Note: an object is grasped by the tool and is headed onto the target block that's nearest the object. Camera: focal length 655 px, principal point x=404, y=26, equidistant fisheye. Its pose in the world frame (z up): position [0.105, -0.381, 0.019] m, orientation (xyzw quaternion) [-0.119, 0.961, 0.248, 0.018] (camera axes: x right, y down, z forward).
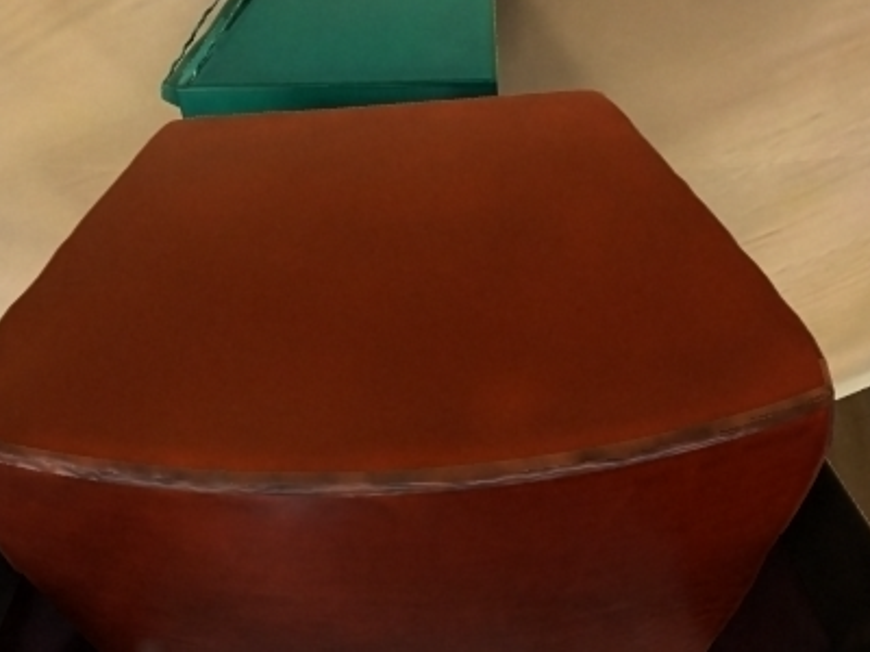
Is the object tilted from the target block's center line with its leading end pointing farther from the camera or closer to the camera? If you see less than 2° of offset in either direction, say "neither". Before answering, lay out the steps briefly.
If it were straight, the object would be seen about 51° from end-on
It's seen about 36° from end-on
Its back end leans 51 - 36 = 15° closer to the camera, so its leading end points farther from the camera
Answer: Farther
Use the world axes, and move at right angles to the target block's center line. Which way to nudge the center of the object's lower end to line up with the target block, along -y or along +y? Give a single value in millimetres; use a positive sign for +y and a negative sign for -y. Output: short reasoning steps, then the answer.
Move right ≈ -9.1 mm, along [-1.00, -0.06, 0.00]
Move farther from the camera ≈ 3.4 mm, along [-0.06, 1.00, 0.00]
y: -9.1 × -0.06 + 3.4 × 1.0 = 3.9 mm
Answer: 3.9
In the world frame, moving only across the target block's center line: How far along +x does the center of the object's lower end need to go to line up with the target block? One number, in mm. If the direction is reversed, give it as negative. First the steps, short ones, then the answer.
Move right ≈ -9.1 mm, along [-1.00, -0.06, 0.00]
Move farther from the camera ≈ 3.4 mm, along [-0.06, 1.00, 0.00]
x: -9.1 × -1.0 + 3.4 × -0.06 = 8.9 mm
Answer: 8.9
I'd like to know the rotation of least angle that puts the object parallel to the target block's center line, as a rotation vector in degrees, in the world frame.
[-16, 3, 0]
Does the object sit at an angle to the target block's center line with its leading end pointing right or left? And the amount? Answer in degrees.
4° left
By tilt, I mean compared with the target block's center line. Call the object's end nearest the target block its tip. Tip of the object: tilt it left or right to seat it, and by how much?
Right by 4°
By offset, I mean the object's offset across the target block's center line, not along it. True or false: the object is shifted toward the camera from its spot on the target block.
True
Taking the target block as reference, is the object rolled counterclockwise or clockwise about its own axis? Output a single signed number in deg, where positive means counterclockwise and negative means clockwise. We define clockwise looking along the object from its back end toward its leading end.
-1
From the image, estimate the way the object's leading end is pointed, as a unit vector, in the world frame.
[0.06, 0.27, -0.96]
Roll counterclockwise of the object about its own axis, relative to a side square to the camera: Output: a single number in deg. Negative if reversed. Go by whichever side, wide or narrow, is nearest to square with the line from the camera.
3
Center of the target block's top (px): x=342, y=209
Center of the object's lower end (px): x=397, y=284
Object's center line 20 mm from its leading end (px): x=400, y=395
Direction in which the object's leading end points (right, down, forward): [-0.02, -0.24, 0.97]
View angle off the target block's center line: 46°
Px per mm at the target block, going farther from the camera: 4.7
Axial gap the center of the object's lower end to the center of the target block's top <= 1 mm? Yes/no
No
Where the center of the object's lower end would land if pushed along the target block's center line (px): x=407, y=205
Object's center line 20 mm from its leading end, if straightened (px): x=377, y=421
